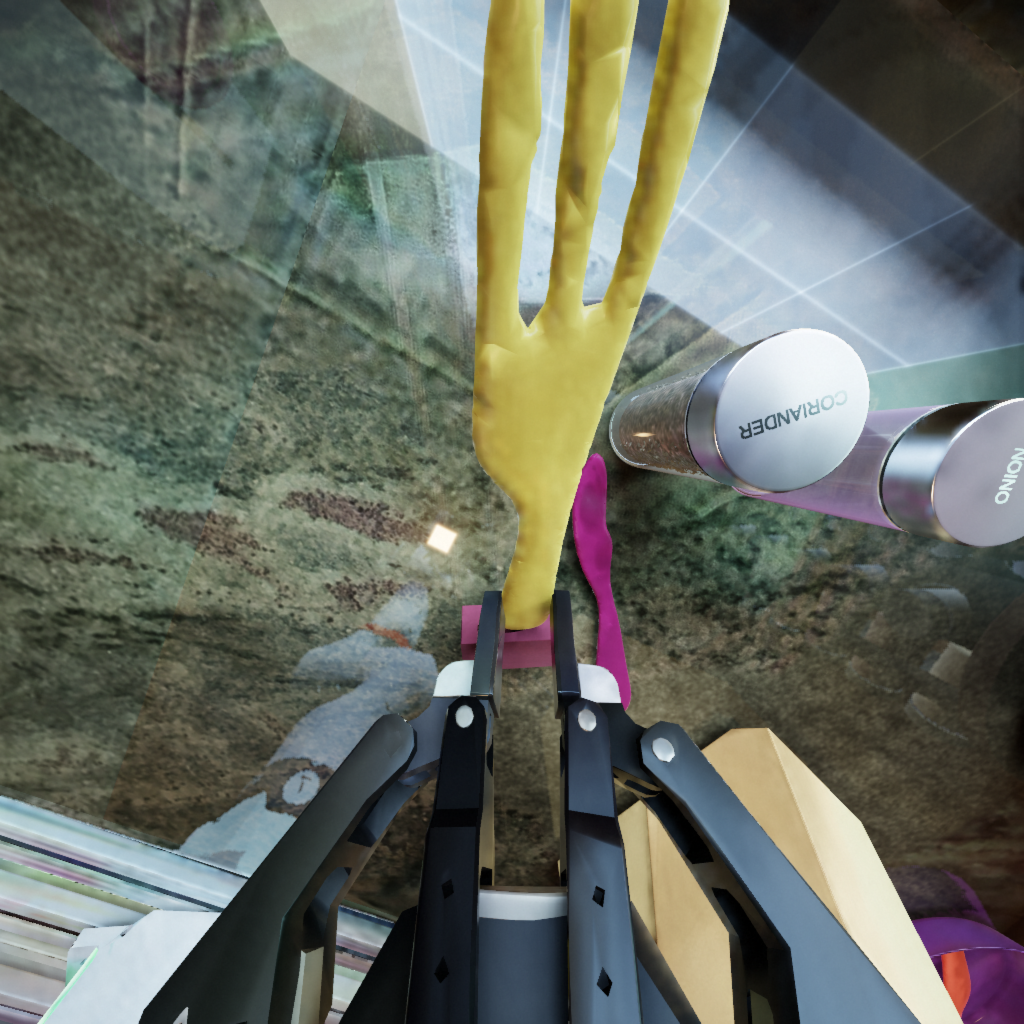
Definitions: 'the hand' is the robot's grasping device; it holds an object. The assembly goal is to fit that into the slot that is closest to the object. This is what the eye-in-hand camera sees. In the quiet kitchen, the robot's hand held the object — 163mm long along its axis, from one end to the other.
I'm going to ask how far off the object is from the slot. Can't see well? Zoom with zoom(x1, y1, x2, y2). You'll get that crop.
zoom(410, 480, 600, 670)
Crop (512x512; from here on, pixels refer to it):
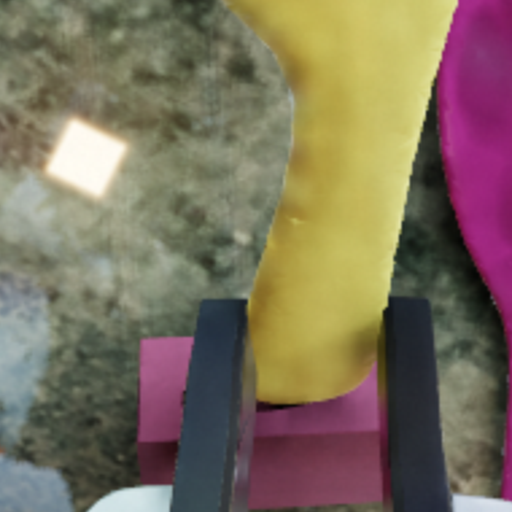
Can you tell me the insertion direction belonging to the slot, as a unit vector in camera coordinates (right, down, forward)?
[-0.06, 0.70, 0.71]
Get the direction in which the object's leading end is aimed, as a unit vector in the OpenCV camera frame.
[-0.01, 0.60, 0.80]
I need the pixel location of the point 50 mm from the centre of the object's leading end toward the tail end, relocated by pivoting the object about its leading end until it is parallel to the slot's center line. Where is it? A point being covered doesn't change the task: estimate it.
[326, 231]
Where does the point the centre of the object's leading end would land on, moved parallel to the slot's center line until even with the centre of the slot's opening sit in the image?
[298, 401]
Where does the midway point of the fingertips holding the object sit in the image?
[310, 337]
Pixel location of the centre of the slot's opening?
[248, 395]
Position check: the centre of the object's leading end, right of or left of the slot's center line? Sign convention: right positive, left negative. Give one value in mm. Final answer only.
8.8
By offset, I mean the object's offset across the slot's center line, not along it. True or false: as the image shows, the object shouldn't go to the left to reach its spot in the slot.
False
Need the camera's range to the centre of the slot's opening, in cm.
16.3 cm
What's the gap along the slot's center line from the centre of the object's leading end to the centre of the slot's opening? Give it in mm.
1.7 mm
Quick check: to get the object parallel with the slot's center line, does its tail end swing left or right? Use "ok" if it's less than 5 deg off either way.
ok
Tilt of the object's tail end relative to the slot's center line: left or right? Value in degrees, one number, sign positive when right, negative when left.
-1
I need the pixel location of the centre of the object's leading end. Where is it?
[298, 397]
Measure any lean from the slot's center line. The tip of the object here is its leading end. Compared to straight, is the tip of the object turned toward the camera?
No
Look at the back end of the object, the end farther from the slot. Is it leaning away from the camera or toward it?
Toward it
